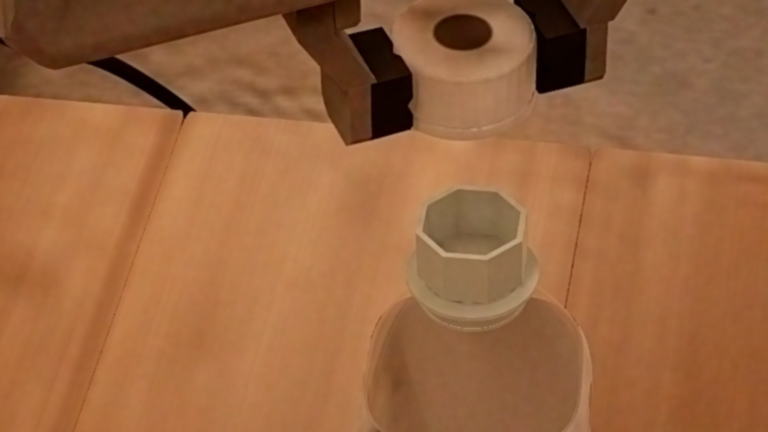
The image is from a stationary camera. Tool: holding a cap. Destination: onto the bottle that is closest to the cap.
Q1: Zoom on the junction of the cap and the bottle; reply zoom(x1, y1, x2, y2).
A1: zoom(210, 0, 620, 410)
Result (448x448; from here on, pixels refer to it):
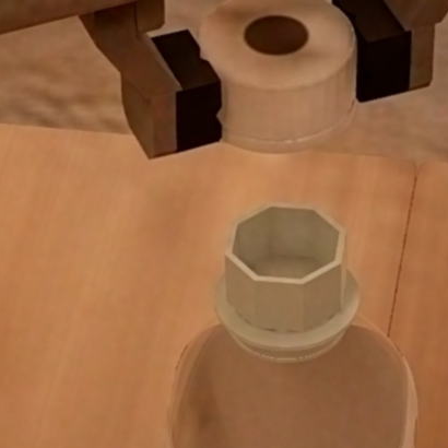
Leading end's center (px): [276, 104]
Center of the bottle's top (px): [285, 241]
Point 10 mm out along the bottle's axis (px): [284, 206]
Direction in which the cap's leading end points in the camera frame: [0.02, 0.74, 0.67]
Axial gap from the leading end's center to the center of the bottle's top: 38 mm
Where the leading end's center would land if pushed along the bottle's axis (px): [279, 244]
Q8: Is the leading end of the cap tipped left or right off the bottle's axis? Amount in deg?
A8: Left, 1°
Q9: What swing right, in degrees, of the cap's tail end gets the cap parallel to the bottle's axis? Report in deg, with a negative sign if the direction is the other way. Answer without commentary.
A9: -1
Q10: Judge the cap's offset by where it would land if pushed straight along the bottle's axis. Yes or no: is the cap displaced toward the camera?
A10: Yes
